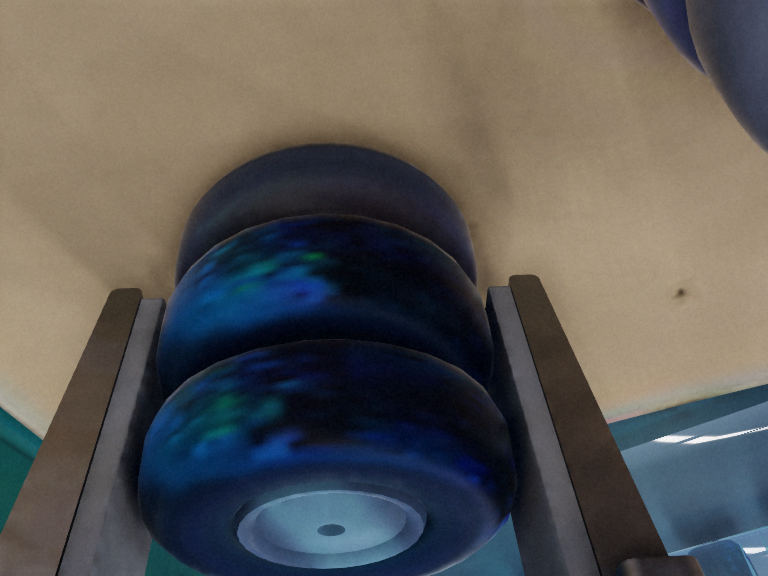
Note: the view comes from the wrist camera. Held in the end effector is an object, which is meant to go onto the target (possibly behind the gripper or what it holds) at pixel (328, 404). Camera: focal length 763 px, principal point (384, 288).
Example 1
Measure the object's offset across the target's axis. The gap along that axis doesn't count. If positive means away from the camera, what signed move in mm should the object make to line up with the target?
-2 mm
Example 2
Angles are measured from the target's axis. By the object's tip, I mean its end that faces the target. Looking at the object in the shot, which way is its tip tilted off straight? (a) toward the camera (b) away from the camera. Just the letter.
a
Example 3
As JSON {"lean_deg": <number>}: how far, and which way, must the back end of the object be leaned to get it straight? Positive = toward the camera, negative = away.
{"lean_deg": 3.7}
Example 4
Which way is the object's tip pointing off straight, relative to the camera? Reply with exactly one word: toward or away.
toward
